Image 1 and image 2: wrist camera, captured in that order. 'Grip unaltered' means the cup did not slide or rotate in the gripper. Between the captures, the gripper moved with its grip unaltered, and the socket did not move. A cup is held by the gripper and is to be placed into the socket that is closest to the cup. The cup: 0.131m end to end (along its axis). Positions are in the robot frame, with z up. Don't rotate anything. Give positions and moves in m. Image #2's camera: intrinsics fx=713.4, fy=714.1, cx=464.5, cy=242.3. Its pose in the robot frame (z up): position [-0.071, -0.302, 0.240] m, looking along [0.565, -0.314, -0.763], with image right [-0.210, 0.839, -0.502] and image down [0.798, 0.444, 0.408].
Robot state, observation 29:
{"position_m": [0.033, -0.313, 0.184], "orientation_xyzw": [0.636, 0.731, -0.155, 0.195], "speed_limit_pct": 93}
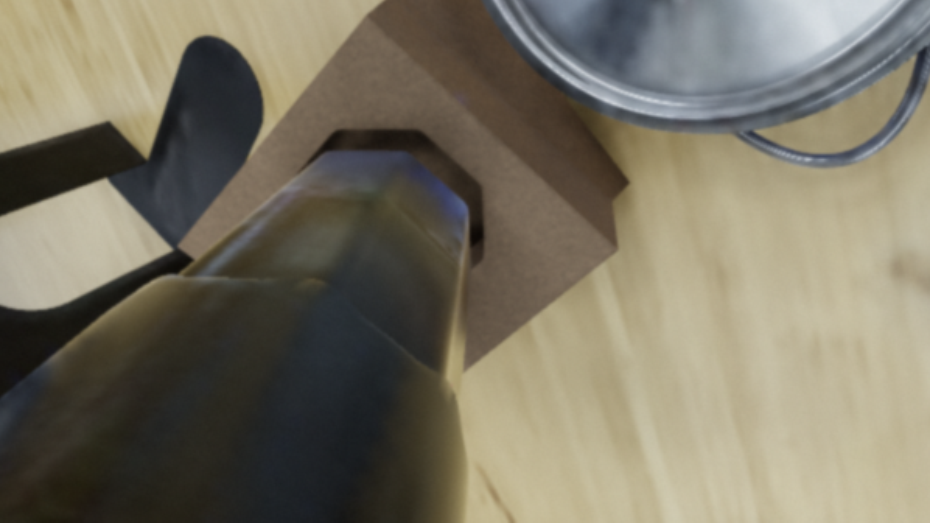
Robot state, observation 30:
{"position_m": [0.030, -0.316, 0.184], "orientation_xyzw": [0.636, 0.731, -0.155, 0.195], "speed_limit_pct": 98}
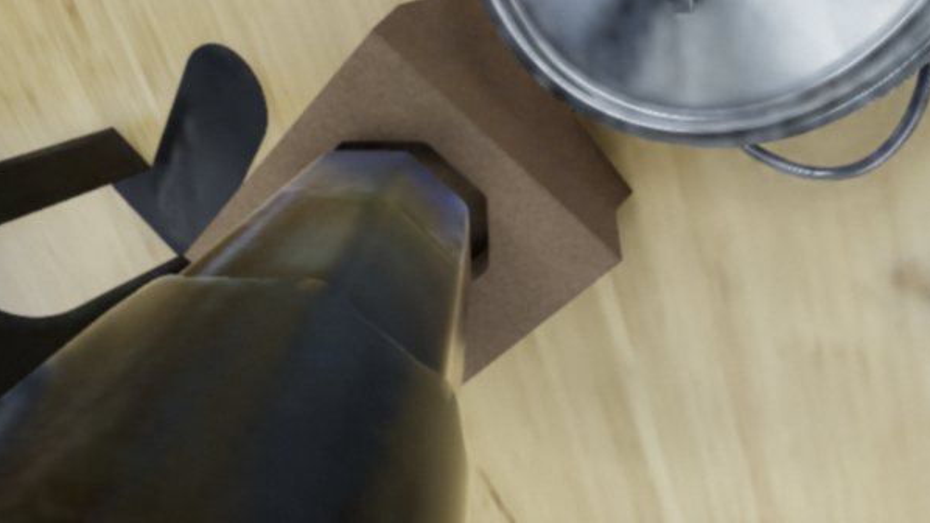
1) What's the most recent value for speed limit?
98%
